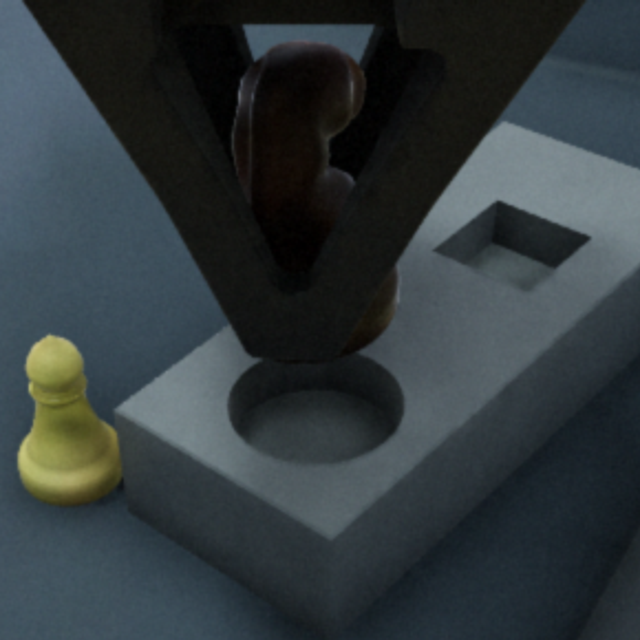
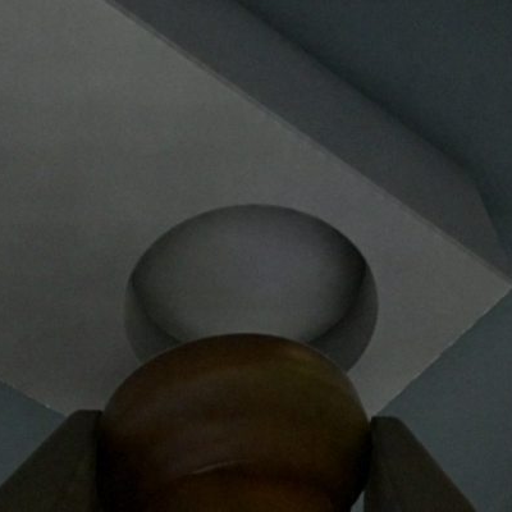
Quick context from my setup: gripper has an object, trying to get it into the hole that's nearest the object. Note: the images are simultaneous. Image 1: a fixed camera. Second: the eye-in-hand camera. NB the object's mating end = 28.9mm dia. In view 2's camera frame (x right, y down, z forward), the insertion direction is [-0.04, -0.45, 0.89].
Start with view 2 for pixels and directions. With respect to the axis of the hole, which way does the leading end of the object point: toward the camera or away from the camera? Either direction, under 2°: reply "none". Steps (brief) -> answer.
If it were straight, the object would be seen about 43° from end-on
It's seen about 50° from end-on
Its rear end leans 50 - 43 = 7° away from the camera, so its leading end points toward the camera
Answer: Toward
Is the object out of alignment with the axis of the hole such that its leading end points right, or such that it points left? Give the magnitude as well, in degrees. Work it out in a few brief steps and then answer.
Leading end at [230, 424]
10 mm back along its center line: [240, 504]
If it were straight, that would be at [232, 496]
The difference has a component of 7.9 px right
At about 10.15 px/mm, that's 7.9 / 10.15 = 0.8 mm
Its rear end leans asin(0.8 / 10) = 5° that way, so its leading end points left
Answer: Left, 5°
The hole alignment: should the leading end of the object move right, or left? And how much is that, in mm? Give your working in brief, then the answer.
Leading end at [230, 424], hole at [251, 312]
Gap along the axis ≈ 18.8 mm
Pushed straight in, it lands at [227, 313]
Its miss has a component of 23.7 px left
Scale that way ≈ 8.19 px/mm
Offset = 23.7 / 8.19 = 2.9 mm
Answer: Right, 2.9 mm
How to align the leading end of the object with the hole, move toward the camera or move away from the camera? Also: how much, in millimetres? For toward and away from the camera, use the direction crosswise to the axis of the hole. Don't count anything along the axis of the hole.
0.0 mm
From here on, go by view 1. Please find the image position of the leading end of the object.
[315, 308]
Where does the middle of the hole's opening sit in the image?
[315, 403]
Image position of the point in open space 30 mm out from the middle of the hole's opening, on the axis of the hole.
[315, 263]
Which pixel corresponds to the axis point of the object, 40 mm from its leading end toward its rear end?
[283, 105]
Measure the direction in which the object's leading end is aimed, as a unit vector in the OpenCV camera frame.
[0.22, 0.62, 0.75]
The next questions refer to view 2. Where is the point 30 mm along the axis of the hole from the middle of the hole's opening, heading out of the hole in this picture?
[262, 504]
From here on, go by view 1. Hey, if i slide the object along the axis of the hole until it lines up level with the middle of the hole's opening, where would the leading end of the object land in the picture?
[315, 392]
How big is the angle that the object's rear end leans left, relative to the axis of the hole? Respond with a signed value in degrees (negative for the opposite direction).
7
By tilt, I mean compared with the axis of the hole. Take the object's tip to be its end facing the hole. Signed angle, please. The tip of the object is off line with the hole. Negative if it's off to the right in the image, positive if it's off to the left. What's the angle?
-7°
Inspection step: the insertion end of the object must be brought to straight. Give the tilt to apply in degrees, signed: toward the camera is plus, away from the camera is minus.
5°
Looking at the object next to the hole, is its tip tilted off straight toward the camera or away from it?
Its tip is tilted off away from the camera.
